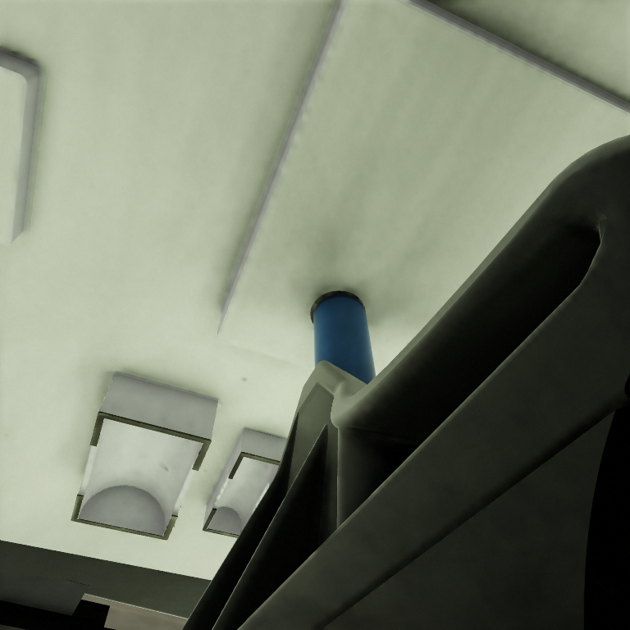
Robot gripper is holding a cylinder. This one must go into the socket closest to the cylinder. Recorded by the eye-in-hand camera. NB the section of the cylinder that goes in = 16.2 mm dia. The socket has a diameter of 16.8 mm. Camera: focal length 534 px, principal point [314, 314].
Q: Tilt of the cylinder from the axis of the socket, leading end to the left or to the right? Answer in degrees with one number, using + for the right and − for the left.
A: 0
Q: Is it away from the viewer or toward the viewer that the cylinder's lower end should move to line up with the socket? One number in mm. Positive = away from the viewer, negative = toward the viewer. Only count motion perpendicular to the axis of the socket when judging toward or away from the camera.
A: 0
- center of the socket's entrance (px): [337, 314]
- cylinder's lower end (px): [339, 314]
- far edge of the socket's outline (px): [339, 335]
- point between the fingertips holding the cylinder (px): [345, 382]
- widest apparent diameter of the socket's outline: 54 px
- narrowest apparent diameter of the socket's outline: 44 px
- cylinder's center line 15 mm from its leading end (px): [342, 345]
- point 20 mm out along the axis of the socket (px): [341, 356]
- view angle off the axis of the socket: 36°
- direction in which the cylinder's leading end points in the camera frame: [-0.01, -0.58, 0.81]
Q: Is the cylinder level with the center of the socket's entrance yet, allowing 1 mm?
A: yes
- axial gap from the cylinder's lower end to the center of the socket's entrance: 0 mm
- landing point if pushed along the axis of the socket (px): [339, 313]
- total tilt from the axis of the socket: 0°
